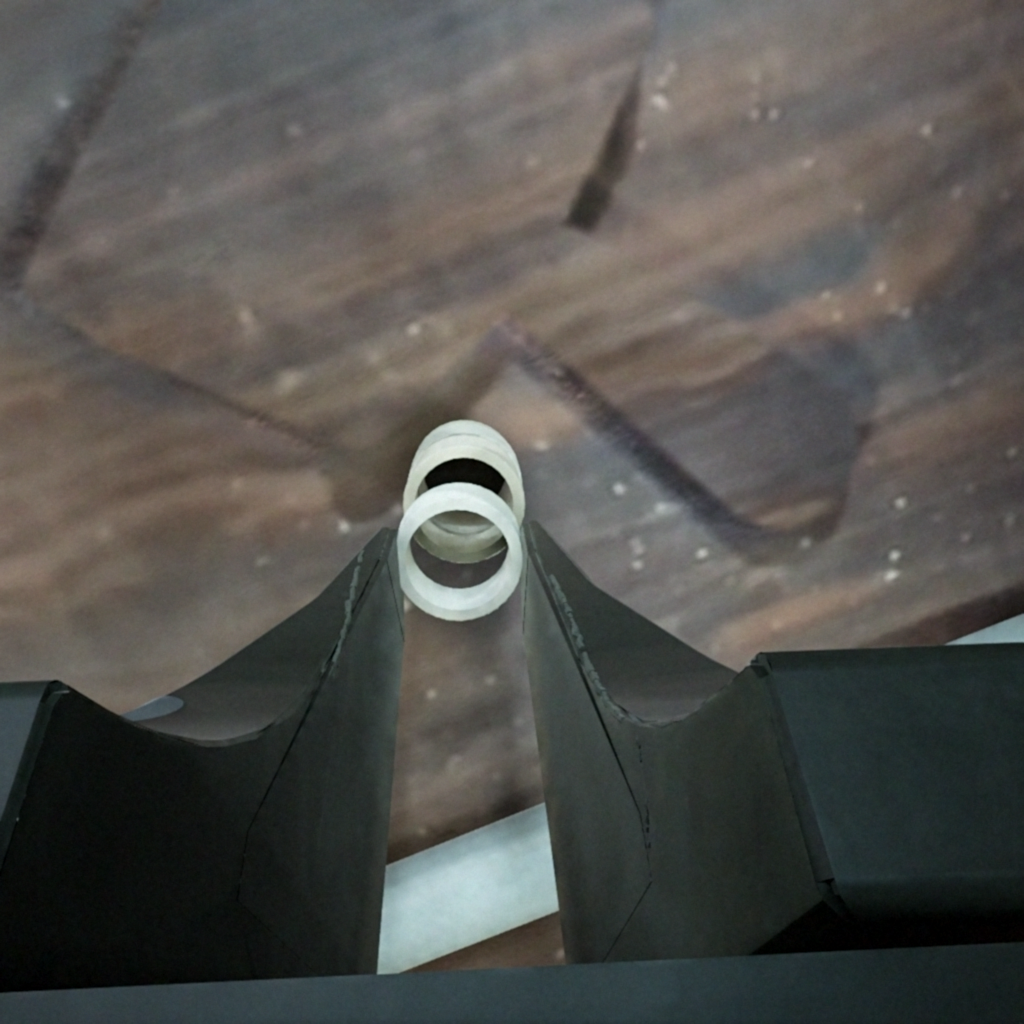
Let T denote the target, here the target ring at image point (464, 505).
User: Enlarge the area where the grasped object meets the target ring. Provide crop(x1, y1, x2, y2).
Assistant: crop(340, 370, 660, 690)
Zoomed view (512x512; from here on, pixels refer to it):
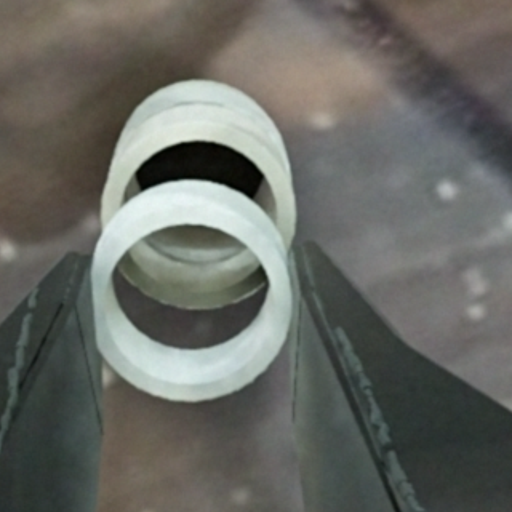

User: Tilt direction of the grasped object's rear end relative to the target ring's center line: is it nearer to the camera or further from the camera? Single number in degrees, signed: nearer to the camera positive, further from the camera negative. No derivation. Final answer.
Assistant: 0

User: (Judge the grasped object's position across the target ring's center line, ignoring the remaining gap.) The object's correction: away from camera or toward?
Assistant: Toward the camera.

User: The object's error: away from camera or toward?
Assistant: Away from the camera.

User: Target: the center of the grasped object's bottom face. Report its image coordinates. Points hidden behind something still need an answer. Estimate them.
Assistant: (191, 275)

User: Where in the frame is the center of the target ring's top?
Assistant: (198, 217)

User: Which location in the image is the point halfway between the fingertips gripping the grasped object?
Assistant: (187, 234)

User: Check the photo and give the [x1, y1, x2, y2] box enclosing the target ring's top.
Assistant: [101, 120, 296, 309]

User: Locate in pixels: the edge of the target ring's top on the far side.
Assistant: (194, 310)

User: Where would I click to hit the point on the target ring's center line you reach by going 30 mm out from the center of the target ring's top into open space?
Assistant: (195, 302)

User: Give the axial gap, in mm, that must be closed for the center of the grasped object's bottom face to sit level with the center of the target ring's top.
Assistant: Unclear when looking along the axis: roughly 0 to 6 mm. A side view would settle it.

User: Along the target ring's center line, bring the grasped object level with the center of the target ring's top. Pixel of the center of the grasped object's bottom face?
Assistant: (191, 269)

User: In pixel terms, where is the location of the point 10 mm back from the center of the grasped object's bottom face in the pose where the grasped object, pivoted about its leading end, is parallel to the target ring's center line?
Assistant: (189, 304)
